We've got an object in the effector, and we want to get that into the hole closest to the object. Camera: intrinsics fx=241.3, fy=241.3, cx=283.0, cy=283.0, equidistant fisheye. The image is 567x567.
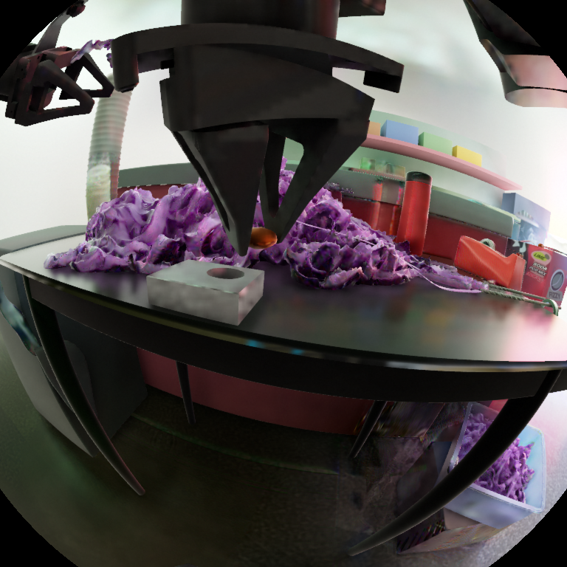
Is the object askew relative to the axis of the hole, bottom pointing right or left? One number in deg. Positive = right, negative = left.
1

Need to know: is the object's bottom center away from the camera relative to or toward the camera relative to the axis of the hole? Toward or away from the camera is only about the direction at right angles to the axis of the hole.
toward

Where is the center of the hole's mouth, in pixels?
[225, 272]

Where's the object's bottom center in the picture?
[256, 249]

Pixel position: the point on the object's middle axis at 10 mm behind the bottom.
[257, 231]

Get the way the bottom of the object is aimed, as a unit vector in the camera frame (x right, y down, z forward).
[-0.09, 0.93, 0.35]

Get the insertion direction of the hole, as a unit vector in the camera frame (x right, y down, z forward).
[-0.10, 0.94, 0.31]

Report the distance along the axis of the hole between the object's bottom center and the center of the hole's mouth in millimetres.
17 mm

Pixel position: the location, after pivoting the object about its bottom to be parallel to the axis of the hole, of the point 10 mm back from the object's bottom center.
[257, 231]

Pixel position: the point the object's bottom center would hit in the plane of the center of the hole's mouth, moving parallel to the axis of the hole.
[254, 278]

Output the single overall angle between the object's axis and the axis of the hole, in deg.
2 degrees
